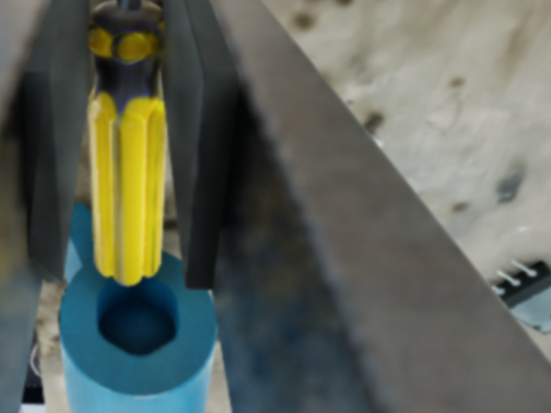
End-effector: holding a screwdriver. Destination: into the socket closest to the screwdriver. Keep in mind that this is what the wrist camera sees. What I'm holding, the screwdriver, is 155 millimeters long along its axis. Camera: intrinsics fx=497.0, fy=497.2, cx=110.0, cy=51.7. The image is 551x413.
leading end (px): (127, 260)
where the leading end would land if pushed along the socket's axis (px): (127, 270)
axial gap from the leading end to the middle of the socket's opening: 3.6 mm
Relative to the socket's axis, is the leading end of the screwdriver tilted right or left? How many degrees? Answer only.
0°
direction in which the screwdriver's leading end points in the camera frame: [0.02, 0.89, 0.46]
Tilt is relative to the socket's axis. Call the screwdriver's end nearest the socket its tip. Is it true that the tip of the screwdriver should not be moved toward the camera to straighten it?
Yes
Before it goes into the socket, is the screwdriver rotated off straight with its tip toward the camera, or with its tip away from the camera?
It's rotated with its tip toward the camera.
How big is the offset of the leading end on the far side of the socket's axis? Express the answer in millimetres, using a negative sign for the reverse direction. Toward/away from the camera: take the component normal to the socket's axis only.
10.9
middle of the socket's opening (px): (137, 310)
